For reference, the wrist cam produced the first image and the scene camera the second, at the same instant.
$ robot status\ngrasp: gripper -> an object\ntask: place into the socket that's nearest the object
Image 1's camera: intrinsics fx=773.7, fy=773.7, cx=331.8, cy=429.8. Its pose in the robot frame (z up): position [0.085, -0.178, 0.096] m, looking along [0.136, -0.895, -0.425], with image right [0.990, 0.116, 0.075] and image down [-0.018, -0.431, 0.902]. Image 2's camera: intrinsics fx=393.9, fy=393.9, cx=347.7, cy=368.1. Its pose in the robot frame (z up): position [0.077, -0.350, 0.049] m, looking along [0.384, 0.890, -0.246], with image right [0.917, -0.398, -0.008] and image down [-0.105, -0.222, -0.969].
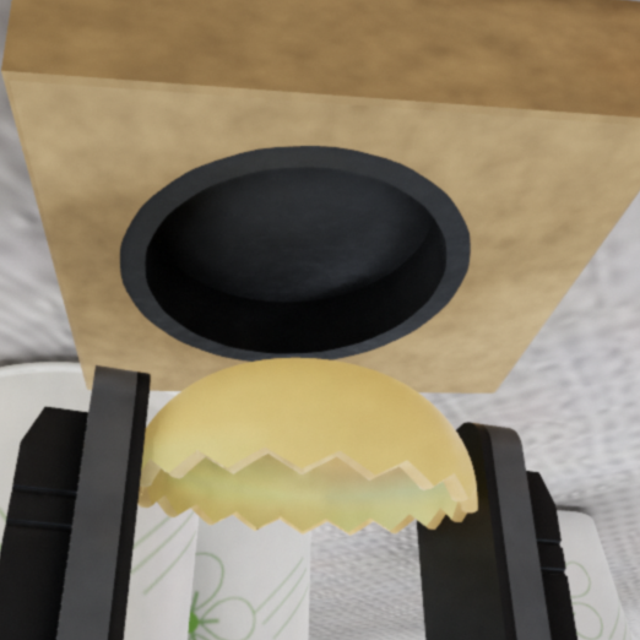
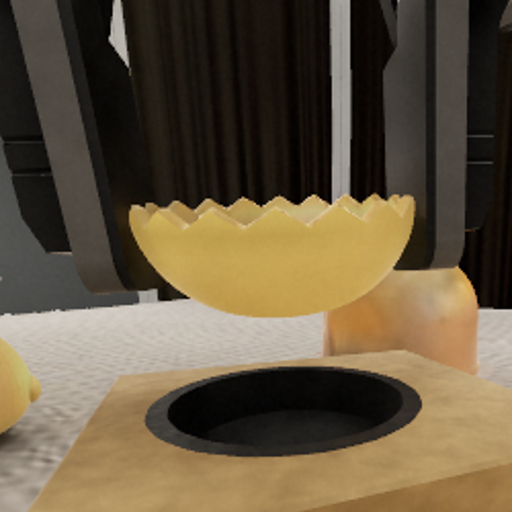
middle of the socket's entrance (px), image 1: (297,276)
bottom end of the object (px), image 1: (309,381)
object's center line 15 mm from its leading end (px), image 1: (303,484)
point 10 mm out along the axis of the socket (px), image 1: (301,331)
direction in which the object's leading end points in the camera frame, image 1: [0.04, -0.96, 0.28]
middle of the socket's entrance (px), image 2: (289,397)
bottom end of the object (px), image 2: (287,303)
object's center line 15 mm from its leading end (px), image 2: (279,221)
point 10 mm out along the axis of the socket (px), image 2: (287,348)
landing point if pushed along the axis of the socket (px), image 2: (292,395)
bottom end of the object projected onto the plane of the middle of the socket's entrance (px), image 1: (302,274)

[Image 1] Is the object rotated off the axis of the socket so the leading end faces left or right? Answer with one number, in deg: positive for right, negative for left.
7

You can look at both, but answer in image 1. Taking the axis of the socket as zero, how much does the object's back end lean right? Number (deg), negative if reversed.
-7

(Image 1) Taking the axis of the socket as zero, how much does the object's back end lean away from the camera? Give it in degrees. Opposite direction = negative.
9

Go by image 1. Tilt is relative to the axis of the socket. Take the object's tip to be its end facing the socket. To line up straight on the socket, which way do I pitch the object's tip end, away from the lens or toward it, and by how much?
Away from the lens, 9°

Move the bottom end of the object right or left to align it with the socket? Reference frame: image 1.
left

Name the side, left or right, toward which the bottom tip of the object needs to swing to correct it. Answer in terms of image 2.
left
